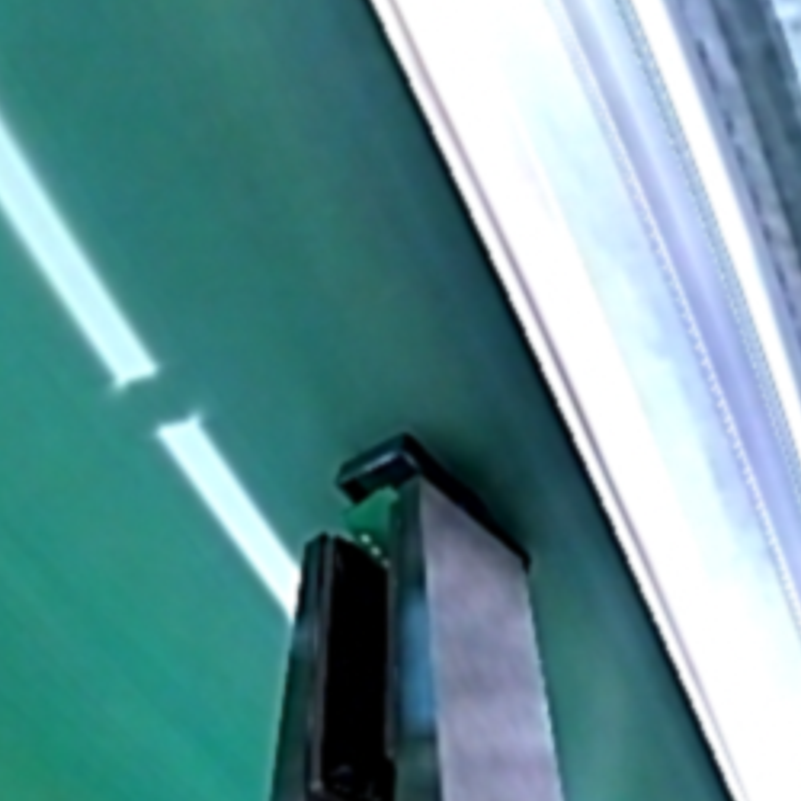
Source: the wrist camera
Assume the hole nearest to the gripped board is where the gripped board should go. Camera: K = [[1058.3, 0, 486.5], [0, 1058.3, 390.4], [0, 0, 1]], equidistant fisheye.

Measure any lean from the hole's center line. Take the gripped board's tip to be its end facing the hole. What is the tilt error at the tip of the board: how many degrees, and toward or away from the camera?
16° away from the camera

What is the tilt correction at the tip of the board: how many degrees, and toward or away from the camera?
16° toward the camera

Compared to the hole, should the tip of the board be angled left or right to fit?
Left.

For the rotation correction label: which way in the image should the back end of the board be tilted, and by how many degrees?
Right, 5°

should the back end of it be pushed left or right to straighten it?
right
